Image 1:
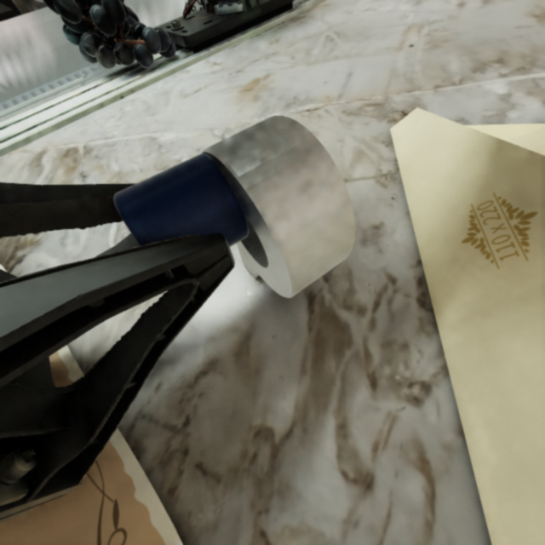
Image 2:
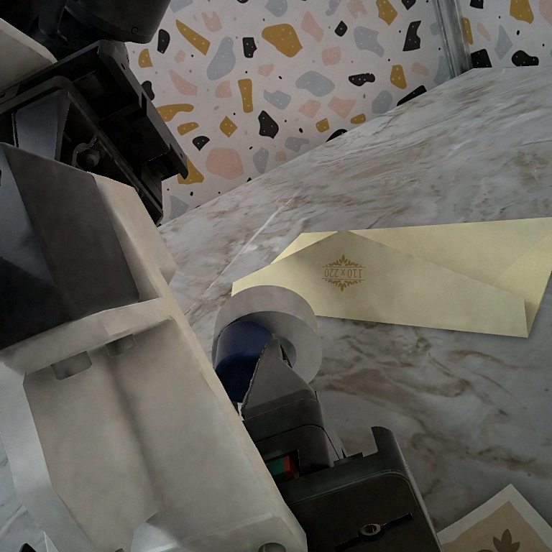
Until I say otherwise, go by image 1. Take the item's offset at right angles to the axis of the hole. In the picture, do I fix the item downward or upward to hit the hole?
Fix it downward in the picture.

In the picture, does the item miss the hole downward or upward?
It misses upward in the picture.

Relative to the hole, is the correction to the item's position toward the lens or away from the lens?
Away from the lens

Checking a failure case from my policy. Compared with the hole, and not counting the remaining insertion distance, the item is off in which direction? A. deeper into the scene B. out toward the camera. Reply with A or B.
B
